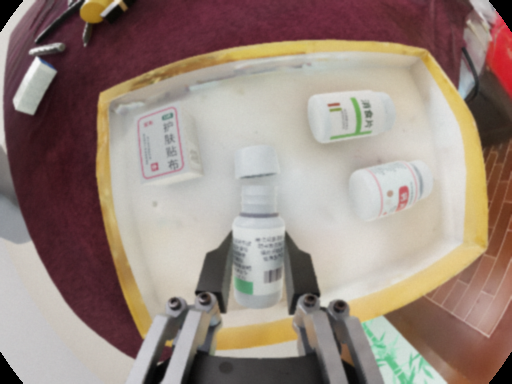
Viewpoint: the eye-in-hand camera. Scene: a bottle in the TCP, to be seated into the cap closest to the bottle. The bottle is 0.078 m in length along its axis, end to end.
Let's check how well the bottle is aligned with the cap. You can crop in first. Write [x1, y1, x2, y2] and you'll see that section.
[210, 160, 390, 340]
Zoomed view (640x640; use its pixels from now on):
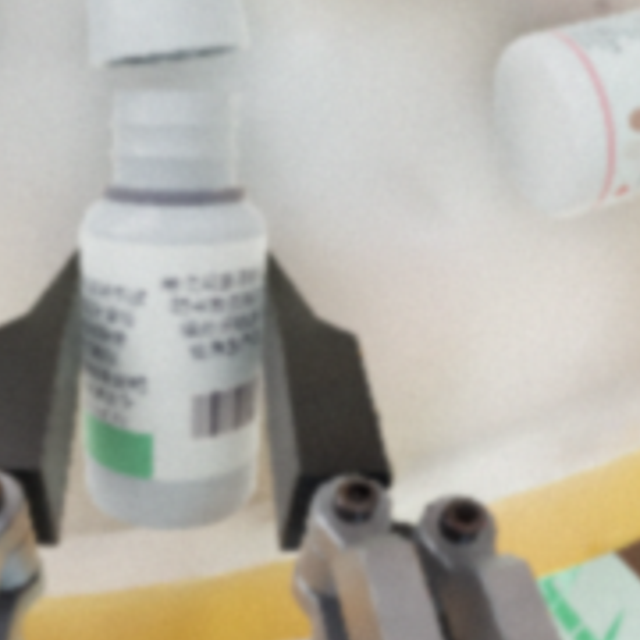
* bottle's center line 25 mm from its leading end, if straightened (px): [191, 231]
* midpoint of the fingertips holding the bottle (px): [173, 250]
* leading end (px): [174, 92]
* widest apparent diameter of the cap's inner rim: 143 px
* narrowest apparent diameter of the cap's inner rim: 9 px

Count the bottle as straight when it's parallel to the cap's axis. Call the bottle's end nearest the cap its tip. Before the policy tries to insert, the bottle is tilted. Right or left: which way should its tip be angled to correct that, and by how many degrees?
Left, 7.3 degrees

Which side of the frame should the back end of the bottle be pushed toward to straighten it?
Right
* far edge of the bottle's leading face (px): [174, 94]
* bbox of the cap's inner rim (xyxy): [99, 46, 241, 66]
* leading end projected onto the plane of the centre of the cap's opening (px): [170, 56]
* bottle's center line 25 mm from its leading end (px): [173, 232]
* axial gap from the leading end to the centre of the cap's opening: 6 mm
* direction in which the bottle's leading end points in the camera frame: [0.01, -1.00, 0.00]
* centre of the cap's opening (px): [170, 56]
